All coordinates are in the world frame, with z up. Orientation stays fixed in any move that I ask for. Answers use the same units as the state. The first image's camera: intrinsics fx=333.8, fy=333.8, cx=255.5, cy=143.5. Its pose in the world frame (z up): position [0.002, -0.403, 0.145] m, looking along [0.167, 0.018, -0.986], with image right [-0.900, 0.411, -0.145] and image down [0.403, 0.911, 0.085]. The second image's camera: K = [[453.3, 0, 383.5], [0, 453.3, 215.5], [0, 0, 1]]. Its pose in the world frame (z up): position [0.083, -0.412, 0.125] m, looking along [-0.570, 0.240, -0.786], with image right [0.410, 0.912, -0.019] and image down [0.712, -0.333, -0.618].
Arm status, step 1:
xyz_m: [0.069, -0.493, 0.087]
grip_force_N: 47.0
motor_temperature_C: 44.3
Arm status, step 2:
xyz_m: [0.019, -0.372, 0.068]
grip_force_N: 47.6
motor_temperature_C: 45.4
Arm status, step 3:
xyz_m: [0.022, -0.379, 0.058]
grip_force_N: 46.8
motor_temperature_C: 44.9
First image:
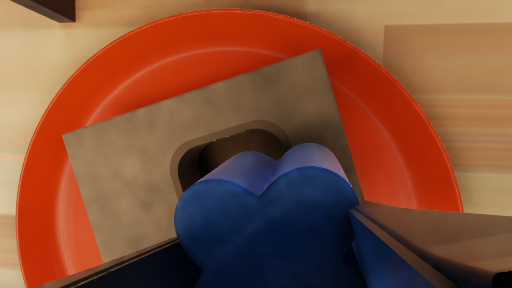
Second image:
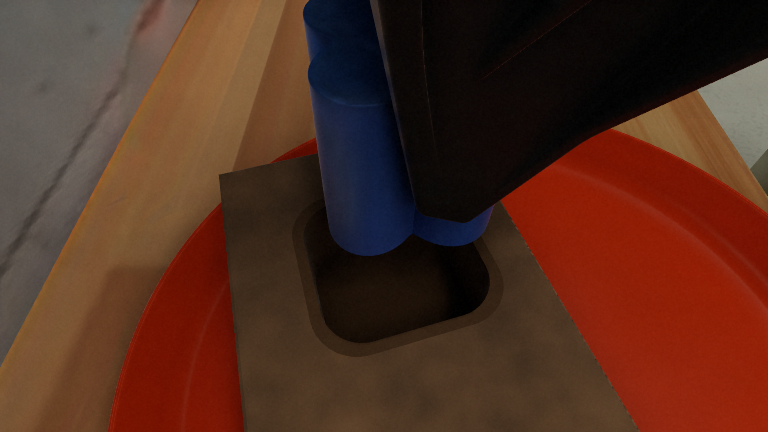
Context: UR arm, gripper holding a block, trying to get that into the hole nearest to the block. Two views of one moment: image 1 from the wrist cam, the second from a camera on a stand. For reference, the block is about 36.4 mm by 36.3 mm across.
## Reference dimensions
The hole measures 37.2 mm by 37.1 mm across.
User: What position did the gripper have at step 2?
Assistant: [0.019, -0.372, 0.068]

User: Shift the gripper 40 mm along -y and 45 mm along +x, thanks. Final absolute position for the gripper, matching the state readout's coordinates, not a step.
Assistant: [0.067, -0.419, 0.058]
